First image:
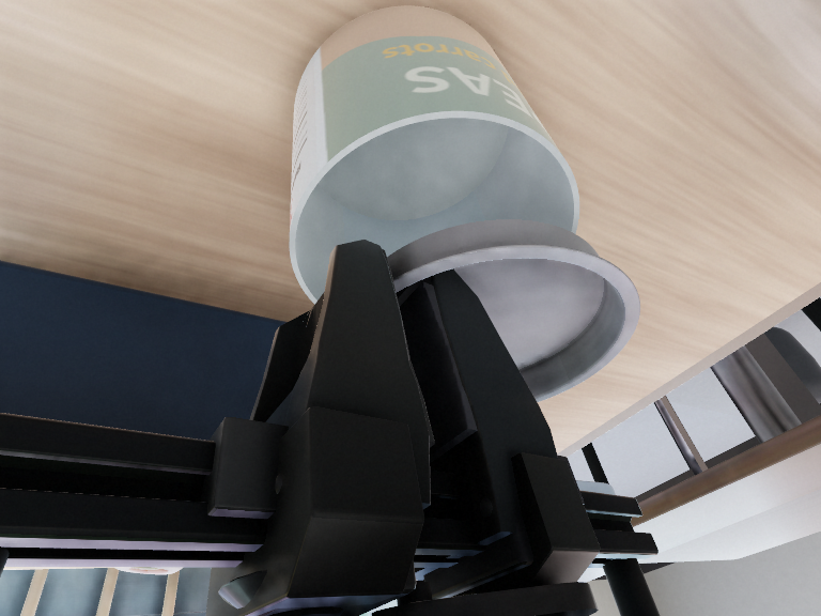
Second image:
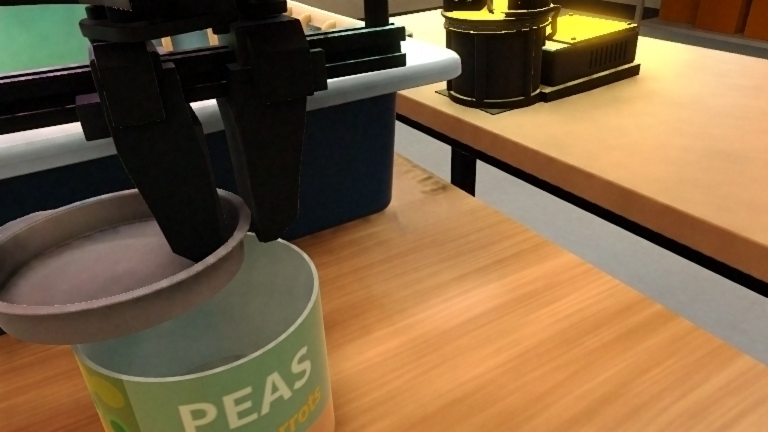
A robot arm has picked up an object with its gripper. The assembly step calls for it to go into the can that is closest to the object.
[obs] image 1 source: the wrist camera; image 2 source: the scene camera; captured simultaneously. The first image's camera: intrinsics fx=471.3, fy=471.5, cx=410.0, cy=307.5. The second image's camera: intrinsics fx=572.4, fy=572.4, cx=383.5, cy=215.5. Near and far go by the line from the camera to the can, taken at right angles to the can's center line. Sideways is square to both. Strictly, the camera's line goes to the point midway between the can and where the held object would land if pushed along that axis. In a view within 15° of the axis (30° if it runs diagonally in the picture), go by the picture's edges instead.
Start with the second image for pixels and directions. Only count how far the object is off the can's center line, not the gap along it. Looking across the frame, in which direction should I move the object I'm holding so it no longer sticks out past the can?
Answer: To the right.

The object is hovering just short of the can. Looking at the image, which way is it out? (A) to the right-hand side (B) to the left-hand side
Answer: B

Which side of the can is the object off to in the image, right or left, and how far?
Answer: Left, 15 mm

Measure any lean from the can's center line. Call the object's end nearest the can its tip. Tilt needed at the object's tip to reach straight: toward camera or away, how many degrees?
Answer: Away, 5°
